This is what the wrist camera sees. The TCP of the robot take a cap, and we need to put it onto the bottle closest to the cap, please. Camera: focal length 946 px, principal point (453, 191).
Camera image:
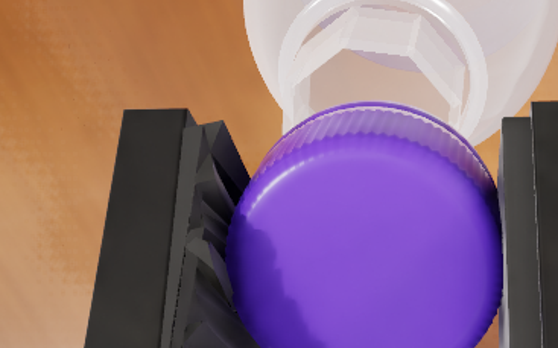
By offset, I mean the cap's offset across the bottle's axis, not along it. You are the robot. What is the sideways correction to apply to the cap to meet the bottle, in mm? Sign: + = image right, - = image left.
-3 mm
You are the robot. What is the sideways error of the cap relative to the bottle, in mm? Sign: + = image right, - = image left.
+3 mm
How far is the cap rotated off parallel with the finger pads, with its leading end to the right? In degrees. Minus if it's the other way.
-1
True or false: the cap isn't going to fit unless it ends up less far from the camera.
True
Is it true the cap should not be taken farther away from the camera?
Yes
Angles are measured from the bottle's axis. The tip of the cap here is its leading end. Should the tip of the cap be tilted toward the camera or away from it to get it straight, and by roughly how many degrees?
Toward the camera, 10°
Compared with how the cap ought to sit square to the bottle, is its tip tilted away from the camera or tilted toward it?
Away from the camera
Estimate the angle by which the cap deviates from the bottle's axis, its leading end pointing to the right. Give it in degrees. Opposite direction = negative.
0
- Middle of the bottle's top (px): (370, 125)
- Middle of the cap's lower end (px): (376, 219)
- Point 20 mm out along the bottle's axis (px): (350, 198)
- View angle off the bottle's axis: 25°
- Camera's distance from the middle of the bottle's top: 12.5 cm
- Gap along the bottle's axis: 15 mm
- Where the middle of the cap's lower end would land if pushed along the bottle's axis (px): (388, 162)
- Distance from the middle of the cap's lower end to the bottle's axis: 6 mm
